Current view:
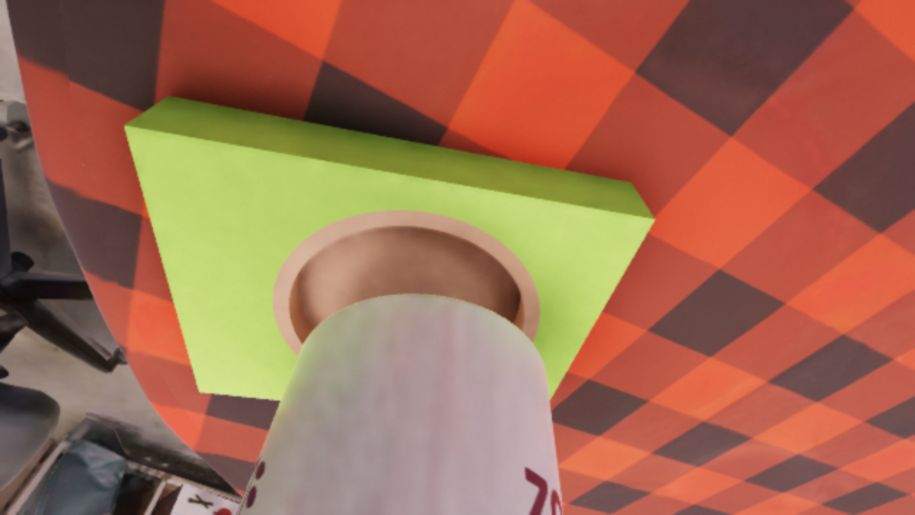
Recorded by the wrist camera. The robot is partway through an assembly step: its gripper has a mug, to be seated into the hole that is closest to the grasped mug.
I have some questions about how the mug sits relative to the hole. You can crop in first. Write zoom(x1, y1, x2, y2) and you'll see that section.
zoom(140, 70, 580, 510)
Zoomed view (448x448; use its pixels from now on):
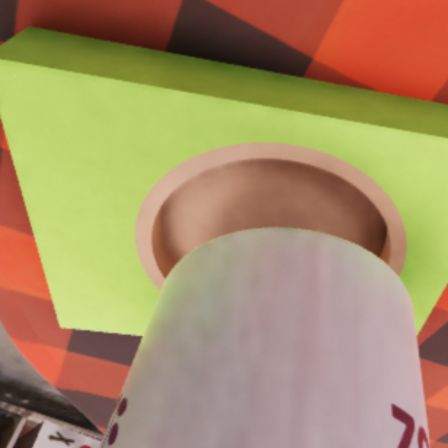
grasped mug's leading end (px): [288, 312]
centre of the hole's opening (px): [272, 258]
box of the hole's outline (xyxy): [151, 159, 391, 328]
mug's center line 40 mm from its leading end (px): [273, 440]
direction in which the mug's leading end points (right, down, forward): [0.04, -0.64, 0.77]

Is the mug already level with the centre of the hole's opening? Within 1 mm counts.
no
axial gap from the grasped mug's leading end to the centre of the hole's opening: 18.0 mm
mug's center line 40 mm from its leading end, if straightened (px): [280, 439]
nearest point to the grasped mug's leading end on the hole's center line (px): [268, 299]
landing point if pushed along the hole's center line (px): [290, 271]

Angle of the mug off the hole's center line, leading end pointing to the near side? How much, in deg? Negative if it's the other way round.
1

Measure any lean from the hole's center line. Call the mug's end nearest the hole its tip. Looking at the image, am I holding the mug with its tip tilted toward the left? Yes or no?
No

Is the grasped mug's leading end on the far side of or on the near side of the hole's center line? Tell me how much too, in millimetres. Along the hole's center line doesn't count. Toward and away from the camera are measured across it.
far side, 6.2 mm
